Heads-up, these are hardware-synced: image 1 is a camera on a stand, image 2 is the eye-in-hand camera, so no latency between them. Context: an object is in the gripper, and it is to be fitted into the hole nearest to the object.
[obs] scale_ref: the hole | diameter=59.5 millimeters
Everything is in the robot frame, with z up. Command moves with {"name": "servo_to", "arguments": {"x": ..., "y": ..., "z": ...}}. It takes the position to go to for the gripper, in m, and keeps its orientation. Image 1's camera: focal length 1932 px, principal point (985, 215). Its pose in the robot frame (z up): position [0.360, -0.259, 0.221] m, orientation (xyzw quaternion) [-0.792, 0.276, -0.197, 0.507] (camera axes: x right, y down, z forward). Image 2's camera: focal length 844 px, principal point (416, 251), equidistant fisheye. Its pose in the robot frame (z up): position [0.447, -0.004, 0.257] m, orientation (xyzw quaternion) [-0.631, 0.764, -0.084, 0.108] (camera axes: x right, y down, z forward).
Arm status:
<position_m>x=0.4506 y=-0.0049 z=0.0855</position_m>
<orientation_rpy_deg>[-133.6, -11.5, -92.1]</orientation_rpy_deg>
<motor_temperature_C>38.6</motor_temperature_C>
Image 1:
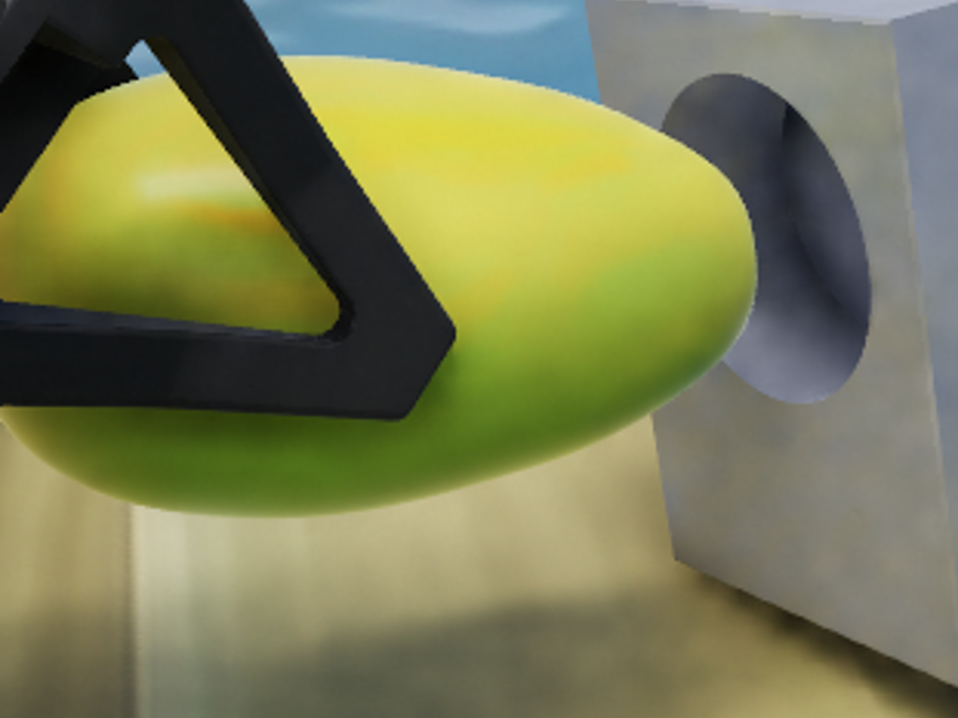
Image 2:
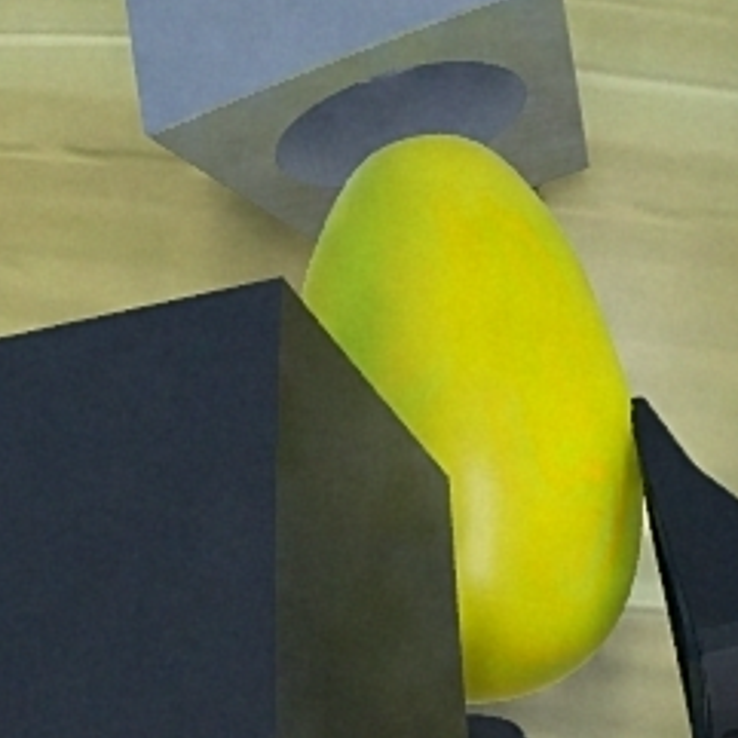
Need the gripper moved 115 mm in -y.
{"name": "servo_to", "arguments": {"x": 0.4506, "y": -0.1199, "z": 0.0855}}
